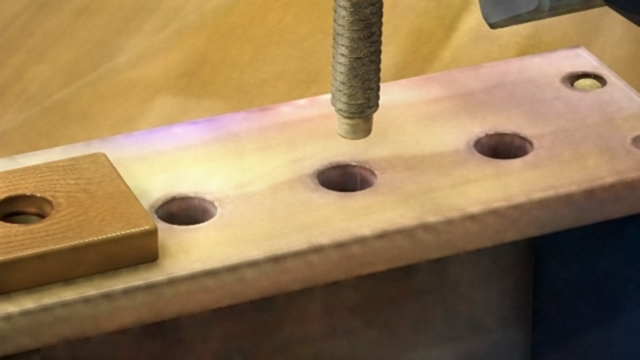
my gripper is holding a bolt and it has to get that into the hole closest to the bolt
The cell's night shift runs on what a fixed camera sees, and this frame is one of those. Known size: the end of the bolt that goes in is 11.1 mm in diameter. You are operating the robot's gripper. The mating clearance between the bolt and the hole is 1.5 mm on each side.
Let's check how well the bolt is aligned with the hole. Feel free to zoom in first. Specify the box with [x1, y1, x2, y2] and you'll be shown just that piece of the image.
[230, 0, 560, 330]
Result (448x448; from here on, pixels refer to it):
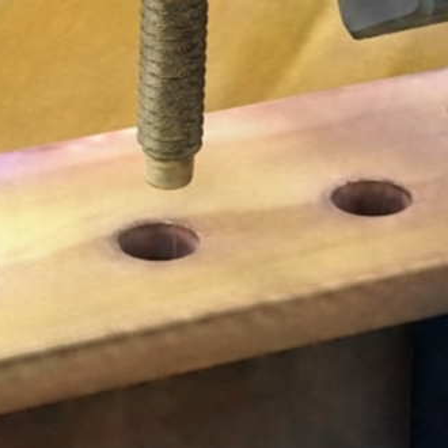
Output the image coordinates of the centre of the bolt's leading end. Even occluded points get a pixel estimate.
[168, 179]
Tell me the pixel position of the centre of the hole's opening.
[159, 240]
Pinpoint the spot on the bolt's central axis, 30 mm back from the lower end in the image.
[174, 26]
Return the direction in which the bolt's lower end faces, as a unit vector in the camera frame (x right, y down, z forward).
[-0.02, 0.84, 0.54]
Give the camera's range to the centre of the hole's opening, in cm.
58.0 cm
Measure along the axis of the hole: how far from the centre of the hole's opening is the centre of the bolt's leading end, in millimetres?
11.2 mm
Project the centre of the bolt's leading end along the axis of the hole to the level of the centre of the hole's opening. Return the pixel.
[169, 236]
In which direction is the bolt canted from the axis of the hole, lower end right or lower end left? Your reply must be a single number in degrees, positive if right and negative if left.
-2.3
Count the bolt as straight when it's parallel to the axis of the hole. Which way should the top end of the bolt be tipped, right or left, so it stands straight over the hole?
It should be tipped left.
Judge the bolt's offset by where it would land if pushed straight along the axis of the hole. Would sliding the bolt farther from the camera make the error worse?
Yes
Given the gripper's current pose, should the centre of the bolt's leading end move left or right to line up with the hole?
left
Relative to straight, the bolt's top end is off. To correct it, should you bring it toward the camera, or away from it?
away
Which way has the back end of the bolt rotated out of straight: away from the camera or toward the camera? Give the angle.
Toward the camera, 4.5°
